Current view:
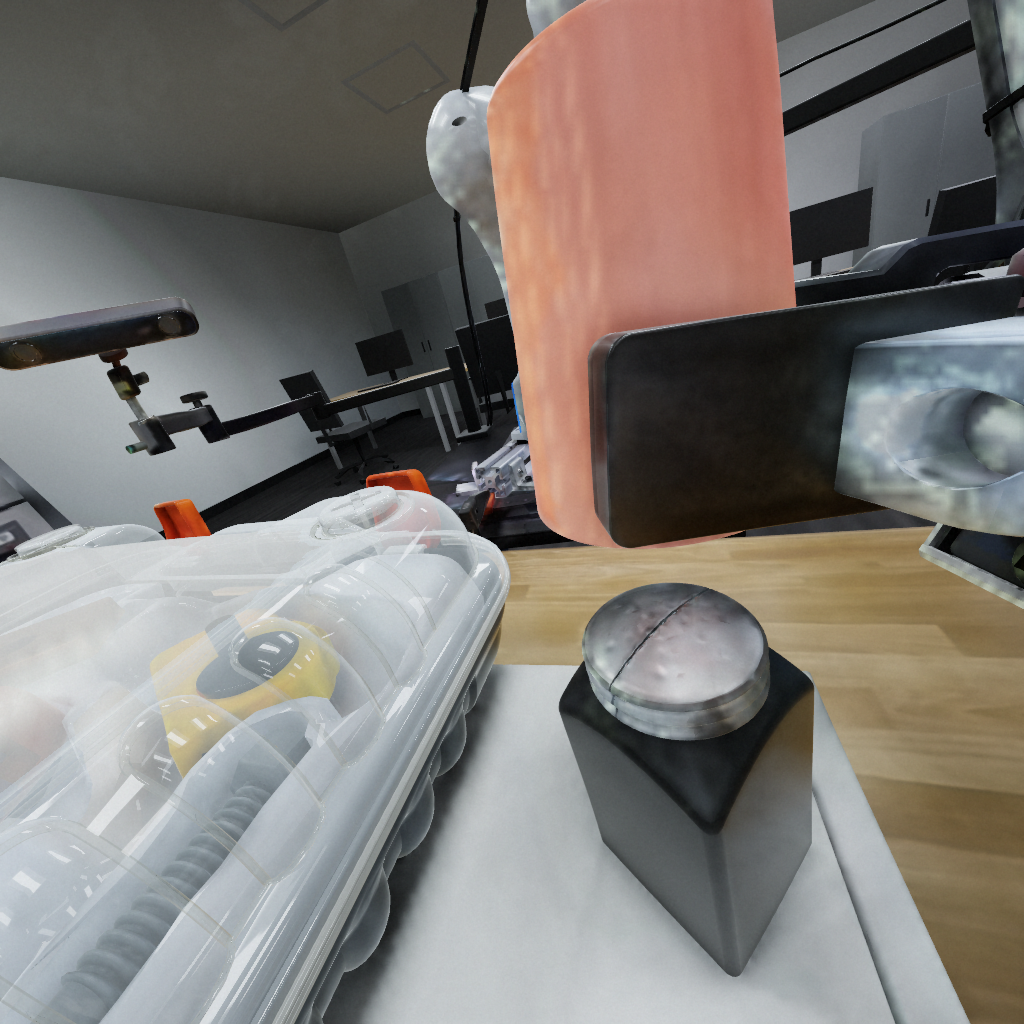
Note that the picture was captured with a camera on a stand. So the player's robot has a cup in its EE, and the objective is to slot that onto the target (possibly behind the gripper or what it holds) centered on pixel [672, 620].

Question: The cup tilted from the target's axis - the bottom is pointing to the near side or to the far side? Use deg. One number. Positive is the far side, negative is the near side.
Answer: 1.4
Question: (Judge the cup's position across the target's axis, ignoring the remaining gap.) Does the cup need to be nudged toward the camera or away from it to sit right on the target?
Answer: Toward it
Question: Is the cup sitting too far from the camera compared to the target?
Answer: Yes
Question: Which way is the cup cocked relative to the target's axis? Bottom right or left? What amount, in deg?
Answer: Left, 0.1 degrees
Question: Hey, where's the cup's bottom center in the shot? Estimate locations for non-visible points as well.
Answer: (658, 484)
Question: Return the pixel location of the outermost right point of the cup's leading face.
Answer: (804, 466)
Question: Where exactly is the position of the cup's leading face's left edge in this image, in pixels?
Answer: (539, 498)
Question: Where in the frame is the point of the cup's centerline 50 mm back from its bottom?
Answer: (615, 88)
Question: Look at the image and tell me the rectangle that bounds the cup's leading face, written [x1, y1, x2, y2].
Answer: [538, 439, 808, 553]
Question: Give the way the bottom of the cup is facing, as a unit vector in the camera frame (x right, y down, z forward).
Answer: [0.25, 0.87, 0.42]
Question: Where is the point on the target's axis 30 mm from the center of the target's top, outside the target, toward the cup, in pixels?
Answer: (654, 461)
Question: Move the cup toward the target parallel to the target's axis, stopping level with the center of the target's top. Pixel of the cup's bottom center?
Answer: (671, 600)
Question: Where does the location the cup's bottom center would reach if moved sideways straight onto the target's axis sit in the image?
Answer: (658, 498)
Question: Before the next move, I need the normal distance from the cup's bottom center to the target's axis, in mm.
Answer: 5.4 mm
